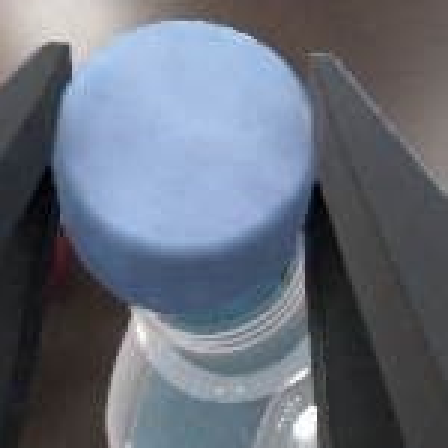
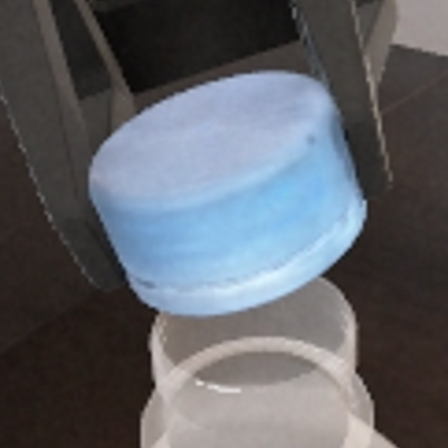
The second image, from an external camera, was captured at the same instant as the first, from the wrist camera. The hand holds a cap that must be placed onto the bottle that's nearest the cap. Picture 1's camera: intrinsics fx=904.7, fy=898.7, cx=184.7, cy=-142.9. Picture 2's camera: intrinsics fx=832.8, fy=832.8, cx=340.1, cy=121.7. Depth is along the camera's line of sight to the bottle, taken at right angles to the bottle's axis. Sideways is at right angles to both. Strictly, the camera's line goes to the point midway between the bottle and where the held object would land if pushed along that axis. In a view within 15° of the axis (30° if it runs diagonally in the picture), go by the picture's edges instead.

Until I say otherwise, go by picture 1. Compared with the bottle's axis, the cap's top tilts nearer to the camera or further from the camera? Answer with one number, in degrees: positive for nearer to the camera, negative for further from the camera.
9
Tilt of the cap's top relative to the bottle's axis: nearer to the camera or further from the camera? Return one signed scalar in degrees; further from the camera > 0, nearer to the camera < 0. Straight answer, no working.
-9
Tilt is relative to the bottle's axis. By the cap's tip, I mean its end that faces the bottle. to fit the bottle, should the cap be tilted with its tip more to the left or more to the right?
right
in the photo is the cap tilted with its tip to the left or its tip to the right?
left
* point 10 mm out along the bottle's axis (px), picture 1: (189, 195)
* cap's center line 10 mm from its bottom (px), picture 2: (223, 167)
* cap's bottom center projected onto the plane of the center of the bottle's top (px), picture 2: (253, 319)
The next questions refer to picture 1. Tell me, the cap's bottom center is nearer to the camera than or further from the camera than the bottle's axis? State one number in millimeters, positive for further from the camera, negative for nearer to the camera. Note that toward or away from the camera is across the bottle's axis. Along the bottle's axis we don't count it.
-0.6
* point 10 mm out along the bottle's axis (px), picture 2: (251, 258)
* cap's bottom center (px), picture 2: (249, 234)
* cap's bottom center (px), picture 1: (183, 187)
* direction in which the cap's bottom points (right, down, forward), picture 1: [-0.01, 0.71, 0.70]
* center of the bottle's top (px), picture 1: (208, 230)
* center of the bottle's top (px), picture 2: (254, 321)
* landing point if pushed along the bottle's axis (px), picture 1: (208, 234)
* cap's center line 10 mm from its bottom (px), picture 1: (184, 149)
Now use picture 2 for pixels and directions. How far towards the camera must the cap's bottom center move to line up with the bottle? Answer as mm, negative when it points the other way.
0.6
